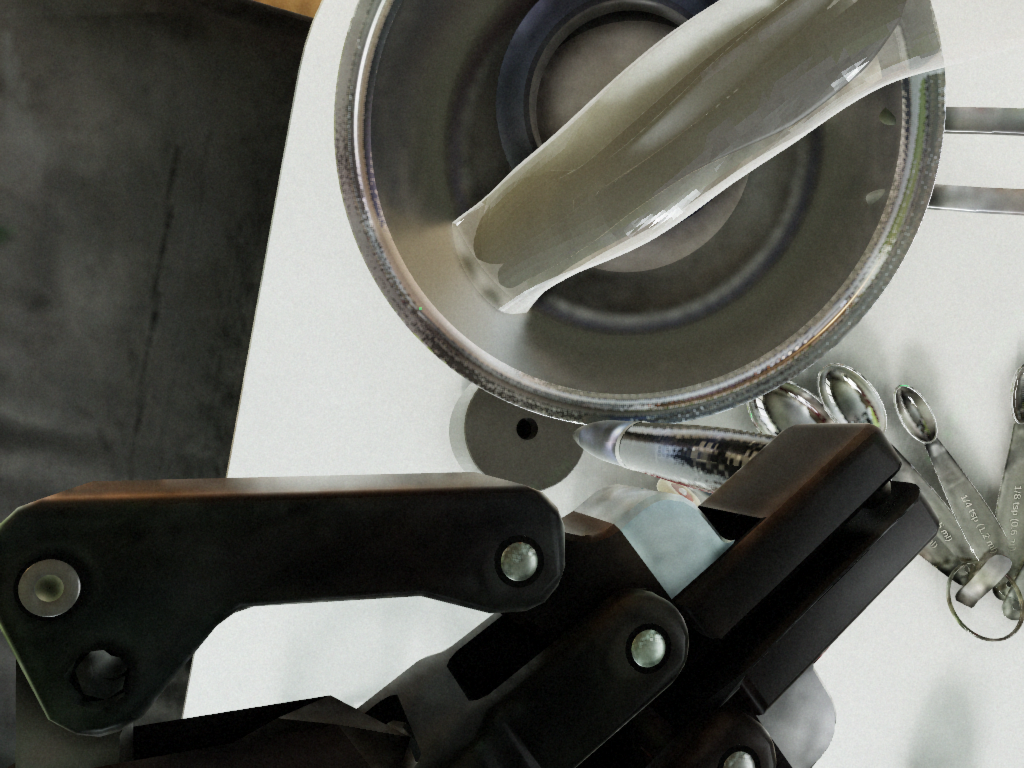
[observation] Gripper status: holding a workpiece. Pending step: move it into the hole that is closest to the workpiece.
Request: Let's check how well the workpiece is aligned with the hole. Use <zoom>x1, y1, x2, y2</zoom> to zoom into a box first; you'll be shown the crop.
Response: <zoom>460, 330, 640, 510</zoom>
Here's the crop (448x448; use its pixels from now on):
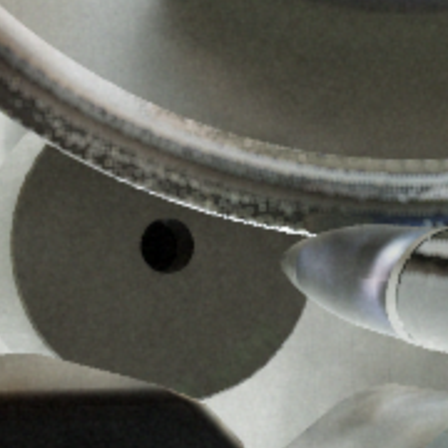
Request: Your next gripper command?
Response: Swing the workpiece's back end 4° toward the top of the picture, pivoting on its leading end. Shift the workpiece 4.6 mm right and 4.3 mm toward the top of the picture. Then slide it straight in.
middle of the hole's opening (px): (167, 245)
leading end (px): (292, 261)
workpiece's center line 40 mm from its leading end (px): (406, 282)
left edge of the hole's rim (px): (140, 245)
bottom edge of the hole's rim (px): (167, 273)
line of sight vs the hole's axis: 15°
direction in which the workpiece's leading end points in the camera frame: [-0.21, 0.01, 0.98]
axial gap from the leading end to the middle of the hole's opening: 75.3 mm
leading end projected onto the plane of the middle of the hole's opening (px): (138, 272)
